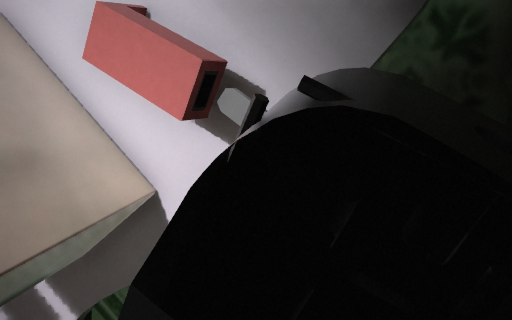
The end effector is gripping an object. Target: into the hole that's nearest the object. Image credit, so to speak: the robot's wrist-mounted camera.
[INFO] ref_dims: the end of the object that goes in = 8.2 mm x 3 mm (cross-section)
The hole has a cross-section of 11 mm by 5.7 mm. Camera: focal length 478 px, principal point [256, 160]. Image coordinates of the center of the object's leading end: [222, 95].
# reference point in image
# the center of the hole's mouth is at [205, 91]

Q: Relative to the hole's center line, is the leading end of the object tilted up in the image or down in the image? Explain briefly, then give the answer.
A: Leading end at [222, 95]
10 mm back along its center line: [247, 113]
If it were straight, that would be at [248, 110]
The difference has a component of 3.6 px down in the image
At about 3.44 px/mm, that's 3.6 / 3.44 = 1.0 mm
Its back end leans asin(1.0 / 10) = 6° that way, so its leading end points up in the image
Answer: Up
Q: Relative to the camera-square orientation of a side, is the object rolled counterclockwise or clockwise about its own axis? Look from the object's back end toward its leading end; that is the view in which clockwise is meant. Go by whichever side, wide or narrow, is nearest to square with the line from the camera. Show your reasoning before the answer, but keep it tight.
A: Across its leading end, its midline runs from [217, 104] to [227, 85]
Square to the camera, that would run from [215, 103] to [228, 86]
So it's rolled about 18° counterclockwise
Answer: Counterclockwise
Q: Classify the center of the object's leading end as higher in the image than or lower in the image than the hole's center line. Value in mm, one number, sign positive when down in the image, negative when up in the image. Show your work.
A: Leading end at [222, 95], hole at [205, 91]
Gap along the axis ≈ 5.9 mm
Pushed straight in, it lands at [207, 86]
Its miss has a component of 5.4 px up in the image
Scale that way ≈ 3.3 px/mm
Offset = 5.4 / 3.3 = 1.6 mm
Answer: -1.6
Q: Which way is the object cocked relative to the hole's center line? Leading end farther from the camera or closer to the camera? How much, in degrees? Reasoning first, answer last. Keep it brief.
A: Leading end at [222, 95]
10 mm back along its center line: [247, 113]
If it were straight, that would be at [248, 110]
The difference has a component of 1.1 px farther from the camera
At about 1.54 px/mm, that's 1.1 / 1.54 = 0.7 mm
Its back end leans asin(0.7 / 10) = 4° that way, so its leading end points closer to the camera
Answer: Closer, 4°
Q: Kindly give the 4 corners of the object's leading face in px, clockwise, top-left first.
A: [225, 85], [229, 85], [219, 104], [215, 104]
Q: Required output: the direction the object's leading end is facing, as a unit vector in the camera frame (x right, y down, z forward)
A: [-0.75, -0.59, 0.31]
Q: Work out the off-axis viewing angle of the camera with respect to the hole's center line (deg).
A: 58°
